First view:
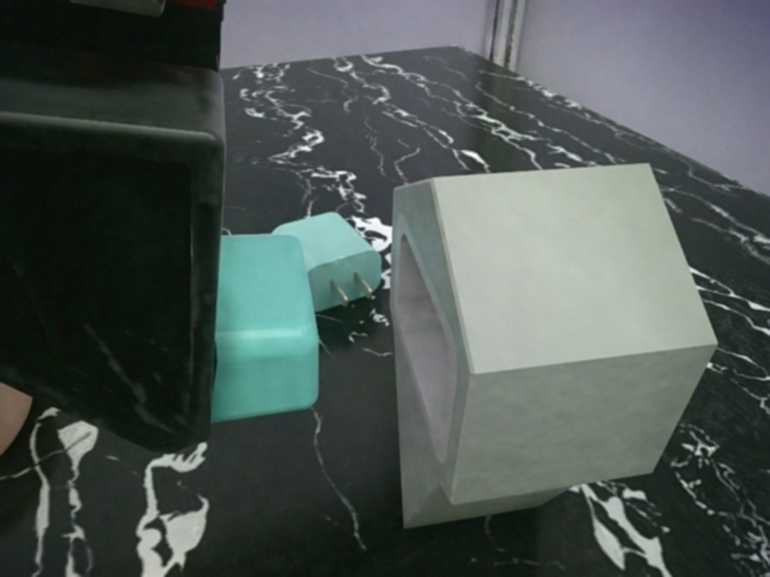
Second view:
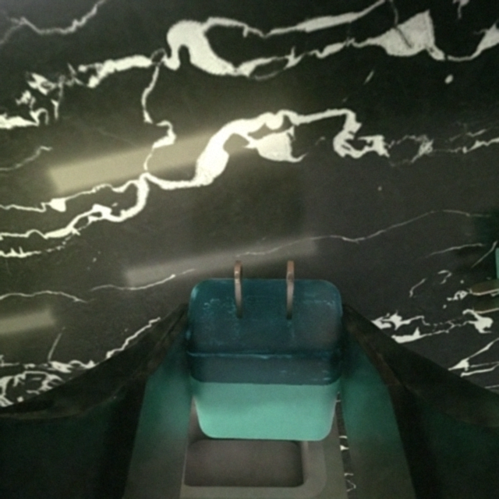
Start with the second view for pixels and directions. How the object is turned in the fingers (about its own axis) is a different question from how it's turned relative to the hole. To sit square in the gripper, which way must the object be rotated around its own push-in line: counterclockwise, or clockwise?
It must be rotated counterclockwise, by 1.7 degrees.
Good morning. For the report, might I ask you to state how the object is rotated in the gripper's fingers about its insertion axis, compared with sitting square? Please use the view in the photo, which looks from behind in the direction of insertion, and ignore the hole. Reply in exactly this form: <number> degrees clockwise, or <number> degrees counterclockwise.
1.7 degrees clockwise
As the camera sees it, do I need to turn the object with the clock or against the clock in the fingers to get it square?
against
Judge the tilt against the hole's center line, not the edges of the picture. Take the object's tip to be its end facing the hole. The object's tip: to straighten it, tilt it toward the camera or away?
Toward, by 2.7°.
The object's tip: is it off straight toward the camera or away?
Away, by 2.7°.
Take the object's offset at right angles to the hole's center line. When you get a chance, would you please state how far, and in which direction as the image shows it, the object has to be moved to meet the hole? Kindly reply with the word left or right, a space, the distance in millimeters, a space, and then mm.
left 7 mm
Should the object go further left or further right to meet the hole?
left
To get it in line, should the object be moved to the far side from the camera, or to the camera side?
To the far side from the camera, 1 mm.
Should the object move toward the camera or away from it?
away
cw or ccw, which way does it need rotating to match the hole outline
ccw
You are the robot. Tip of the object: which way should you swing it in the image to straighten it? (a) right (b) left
b
